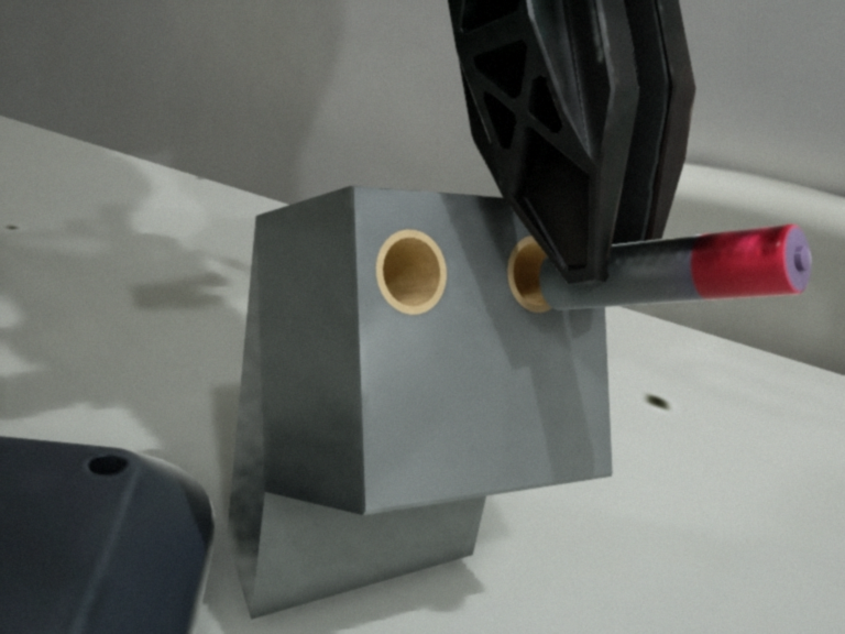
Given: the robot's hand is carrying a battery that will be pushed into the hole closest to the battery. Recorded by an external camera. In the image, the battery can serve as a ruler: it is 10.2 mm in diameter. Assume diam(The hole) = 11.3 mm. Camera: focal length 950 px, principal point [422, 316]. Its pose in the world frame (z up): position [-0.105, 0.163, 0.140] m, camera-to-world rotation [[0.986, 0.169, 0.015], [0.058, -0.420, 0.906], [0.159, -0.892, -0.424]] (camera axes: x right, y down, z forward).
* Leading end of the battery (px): [553, 281]
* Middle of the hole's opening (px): [537, 273]
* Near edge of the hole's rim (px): [513, 276]
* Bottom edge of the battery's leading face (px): [556, 310]
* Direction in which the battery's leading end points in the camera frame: [-0.73, 0.05, 0.69]
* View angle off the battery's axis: 55°
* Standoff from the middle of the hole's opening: 4.3 mm
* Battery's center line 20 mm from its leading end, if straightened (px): [639, 271]
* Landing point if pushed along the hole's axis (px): [537, 282]
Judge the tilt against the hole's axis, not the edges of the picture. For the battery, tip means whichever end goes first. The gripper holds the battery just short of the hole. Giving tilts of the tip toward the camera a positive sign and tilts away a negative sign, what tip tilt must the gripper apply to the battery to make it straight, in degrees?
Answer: -12°
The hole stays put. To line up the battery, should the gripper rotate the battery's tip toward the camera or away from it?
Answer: Rotate the tip 12° away from the camera.
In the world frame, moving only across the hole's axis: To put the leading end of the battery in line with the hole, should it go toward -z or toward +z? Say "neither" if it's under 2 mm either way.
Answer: neither
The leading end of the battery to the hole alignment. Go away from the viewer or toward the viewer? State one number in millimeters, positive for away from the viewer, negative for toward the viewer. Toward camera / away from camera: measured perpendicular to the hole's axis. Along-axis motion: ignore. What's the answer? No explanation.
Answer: 0.3
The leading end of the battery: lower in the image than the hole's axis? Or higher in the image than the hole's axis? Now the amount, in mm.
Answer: 1.6 mm lower
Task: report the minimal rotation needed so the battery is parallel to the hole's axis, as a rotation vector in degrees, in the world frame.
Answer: [2, -5, -10]
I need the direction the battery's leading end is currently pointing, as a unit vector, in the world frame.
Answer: [-0.70, 0.56, -0.45]
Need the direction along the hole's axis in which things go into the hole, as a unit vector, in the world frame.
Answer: [-0.54, 0.69, -0.48]
